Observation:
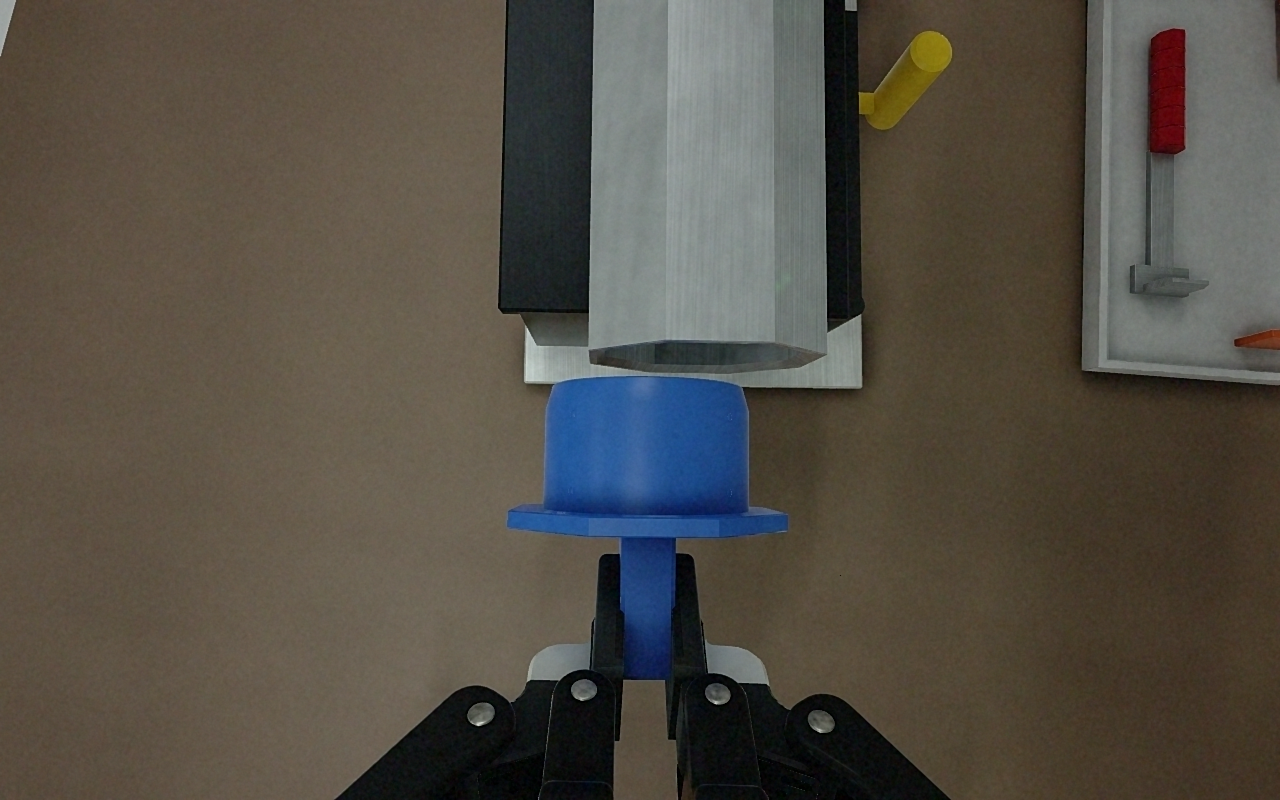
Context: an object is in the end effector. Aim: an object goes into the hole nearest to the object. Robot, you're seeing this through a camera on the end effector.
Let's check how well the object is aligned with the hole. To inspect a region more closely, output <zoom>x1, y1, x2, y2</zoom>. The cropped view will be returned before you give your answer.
<zoom>270, 140, 930, 800</zoom>
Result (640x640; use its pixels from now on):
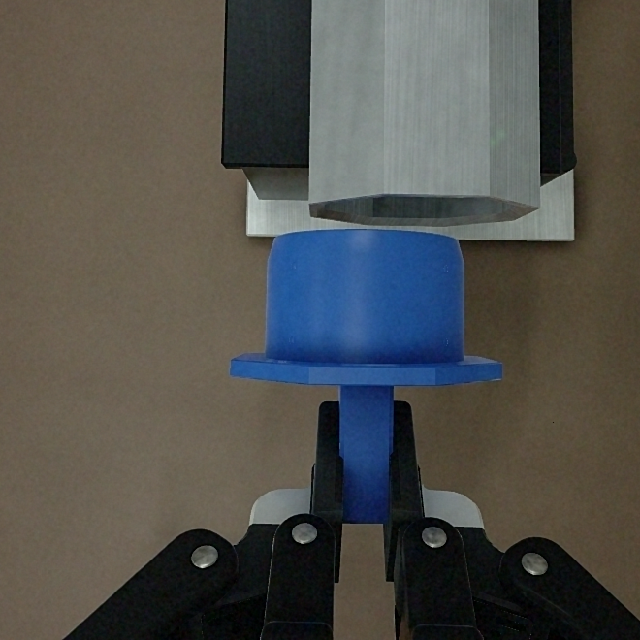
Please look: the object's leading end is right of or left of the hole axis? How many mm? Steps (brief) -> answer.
Leading end at x=366, y=240, hole at x=418, y=213
Gap along the axis ≈ 8.4 mm
Pushed straight in, it lands at x=366, y=206
Its miss has a component of 52.5 px left
Scale that way ≈ 3.88 px/mm
Offset = 52.5 / 3.88 = 13.5 mm
=> Left, 13.5 mm
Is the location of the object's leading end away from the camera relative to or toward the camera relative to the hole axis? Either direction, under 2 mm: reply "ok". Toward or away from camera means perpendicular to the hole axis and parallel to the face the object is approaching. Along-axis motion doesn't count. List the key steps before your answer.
Leading end at x=366, y=240, hole at x=418, y=213
Gap along the axis ≈ 8.4 mm
Pushed straight in, it lands at x=366, y=206
Its miss has a component of 6.2 px toward the camera
Scale that way ≈ 0.55 px/mm
Offset = 6.2 / 0.55 = 11.3 mm
=> Toward
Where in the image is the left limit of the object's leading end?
x=274, y=239
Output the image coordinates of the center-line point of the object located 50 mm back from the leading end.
x=363, y=444
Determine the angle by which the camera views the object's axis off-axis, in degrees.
84°
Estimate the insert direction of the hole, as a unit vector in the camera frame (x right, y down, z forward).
[0.01, -1.00, 0.08]
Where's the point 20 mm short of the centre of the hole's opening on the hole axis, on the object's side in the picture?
x=418, y=288
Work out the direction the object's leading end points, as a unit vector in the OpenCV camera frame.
[0.01, -1.00, 0.09]
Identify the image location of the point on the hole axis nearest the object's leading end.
x=418, y=244
